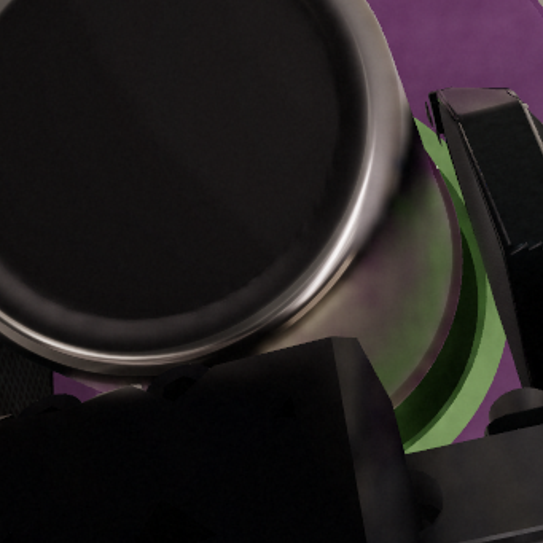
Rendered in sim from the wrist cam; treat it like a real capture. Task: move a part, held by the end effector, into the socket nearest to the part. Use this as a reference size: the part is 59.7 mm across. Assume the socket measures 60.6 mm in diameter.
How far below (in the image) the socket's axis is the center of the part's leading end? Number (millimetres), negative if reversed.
-4.3

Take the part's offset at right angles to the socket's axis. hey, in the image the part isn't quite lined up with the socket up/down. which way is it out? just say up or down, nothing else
up

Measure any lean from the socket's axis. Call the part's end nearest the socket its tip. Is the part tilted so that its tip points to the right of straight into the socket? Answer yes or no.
yes

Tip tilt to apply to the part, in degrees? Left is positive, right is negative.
+2.9°

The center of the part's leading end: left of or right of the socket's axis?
left

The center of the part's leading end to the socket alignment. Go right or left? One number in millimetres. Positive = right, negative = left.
3.5

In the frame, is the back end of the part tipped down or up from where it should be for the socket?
up

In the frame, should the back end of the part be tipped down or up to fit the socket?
down
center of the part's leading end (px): [268, 260]
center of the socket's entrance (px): [294, 290]
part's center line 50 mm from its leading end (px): [201, 188]
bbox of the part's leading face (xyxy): [83, 78, 461, 456]
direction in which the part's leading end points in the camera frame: [0.16, 0.23, 0.96]

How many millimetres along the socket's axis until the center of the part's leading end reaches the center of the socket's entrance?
Unclear when looking along the axis: about 0 to 18 mm. A look from the side would settle it.
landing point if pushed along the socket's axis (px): [272, 263]
